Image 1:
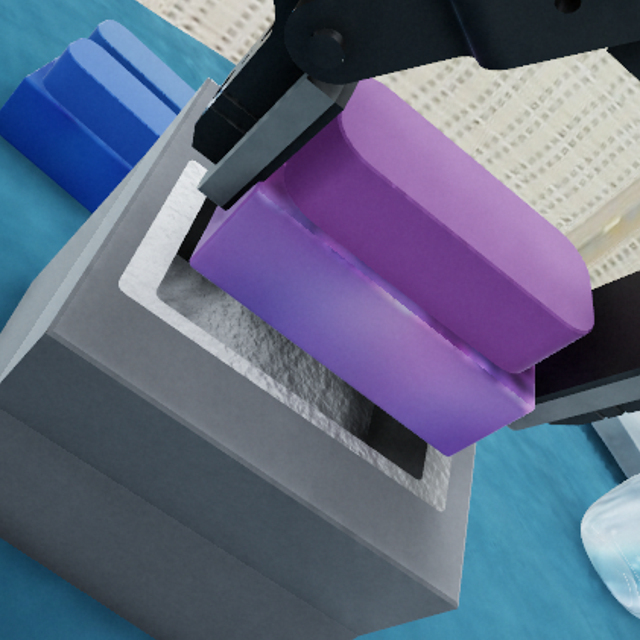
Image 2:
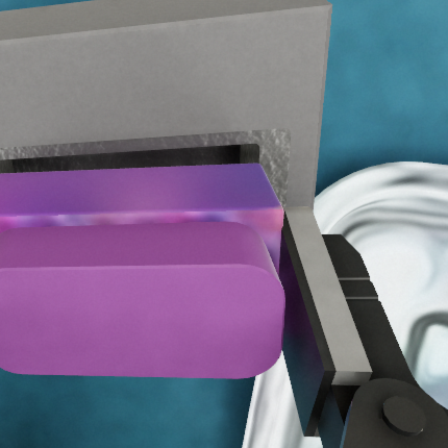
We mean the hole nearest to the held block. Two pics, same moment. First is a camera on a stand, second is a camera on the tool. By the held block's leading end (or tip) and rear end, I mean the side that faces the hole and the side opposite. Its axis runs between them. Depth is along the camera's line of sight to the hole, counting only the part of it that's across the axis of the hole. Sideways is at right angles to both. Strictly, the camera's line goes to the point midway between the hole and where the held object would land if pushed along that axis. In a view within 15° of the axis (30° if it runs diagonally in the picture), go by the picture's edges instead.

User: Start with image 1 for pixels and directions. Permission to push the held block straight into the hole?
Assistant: Not yet. Swing the held block's rear end 4 deg towards the camera, pivoting on its leading end. Then push it straight in.

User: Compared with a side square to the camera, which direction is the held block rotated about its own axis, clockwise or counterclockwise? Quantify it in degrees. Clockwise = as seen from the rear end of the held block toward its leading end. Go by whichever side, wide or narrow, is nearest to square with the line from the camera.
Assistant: 23 deg counterclockwise
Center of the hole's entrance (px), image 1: [313, 331]
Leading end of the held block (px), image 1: [336, 313]
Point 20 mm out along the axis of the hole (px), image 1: [381, 284]
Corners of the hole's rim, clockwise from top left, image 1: [211, 186], [441, 360], [421, 484], [153, 295]
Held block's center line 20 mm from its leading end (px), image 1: [410, 256]
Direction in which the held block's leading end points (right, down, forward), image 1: [-0.57, 0.53, 0.63]
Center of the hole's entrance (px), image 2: [124, 208]
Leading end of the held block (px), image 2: [123, 224]
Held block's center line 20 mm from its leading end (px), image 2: [125, 273]
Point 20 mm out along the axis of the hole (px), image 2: [125, 259]
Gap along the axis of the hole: 0.73 cm
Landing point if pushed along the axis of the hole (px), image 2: [123, 207]
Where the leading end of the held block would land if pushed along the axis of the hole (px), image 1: [313, 330]

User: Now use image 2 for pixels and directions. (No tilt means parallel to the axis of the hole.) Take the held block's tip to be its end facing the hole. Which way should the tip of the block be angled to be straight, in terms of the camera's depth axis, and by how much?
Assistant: Toward the camera, 5°

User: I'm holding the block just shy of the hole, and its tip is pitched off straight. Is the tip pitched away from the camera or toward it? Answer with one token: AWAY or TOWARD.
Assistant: AWAY
